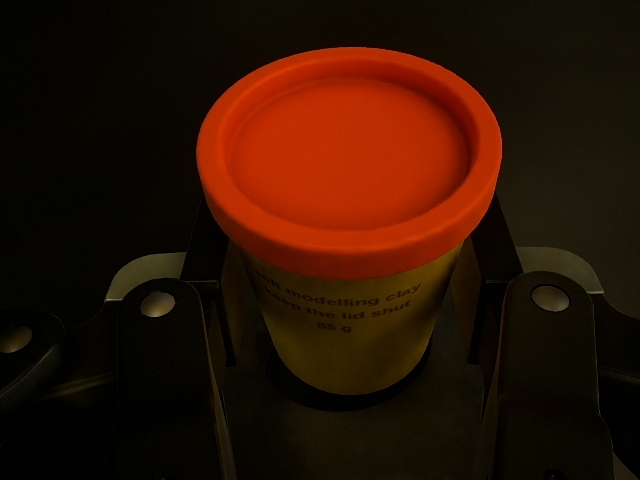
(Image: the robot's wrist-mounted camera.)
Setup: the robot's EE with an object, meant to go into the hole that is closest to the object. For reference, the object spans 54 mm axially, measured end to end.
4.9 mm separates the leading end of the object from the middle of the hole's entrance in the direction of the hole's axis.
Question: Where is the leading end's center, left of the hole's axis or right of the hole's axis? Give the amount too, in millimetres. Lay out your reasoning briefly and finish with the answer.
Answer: Leading end at x=350, y=319, hole at x=342, y=331
Gap along the axis ≈ 4.9 mm
Pushed straight in, it lands at x=351, y=333
Its miss has a component of 8.8 px right
Scale that way ≈ 4.26 px/mm
Offset = 8.8 / 4.26 = 2.1 mm
Answer: Right, 2.1 mm

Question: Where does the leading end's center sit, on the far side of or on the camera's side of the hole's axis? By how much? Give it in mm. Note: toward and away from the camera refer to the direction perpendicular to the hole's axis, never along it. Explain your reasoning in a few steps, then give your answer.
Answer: Leading end at x=350, y=319, hole at x=342, y=331
Gap along the axis ≈ 4.9 mm
Pushed straight in, it lands at x=351, y=333
Its miss has a component of 3.5 px towards the camera
Scale that way ≈ 3.26 px/mm
Offset = 3.5 / 3.26 = 1.1 mm
Answer: Camera's side, 1.1 mm

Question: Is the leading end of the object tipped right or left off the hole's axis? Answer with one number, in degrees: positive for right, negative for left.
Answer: -3

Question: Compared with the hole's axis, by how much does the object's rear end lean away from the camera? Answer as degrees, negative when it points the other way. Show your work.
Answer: If it were straight, the object would be seen about 42° from end-on
It's seen about 34° from end-on
Its rear end leans 42 - 34 = 8° towards the camera, so its leading end points away from the camera
Answer: -8
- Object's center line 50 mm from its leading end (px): x=347, y=150
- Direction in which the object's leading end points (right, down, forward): [0.05, 0.66, 0.75]
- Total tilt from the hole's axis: 9 degrees
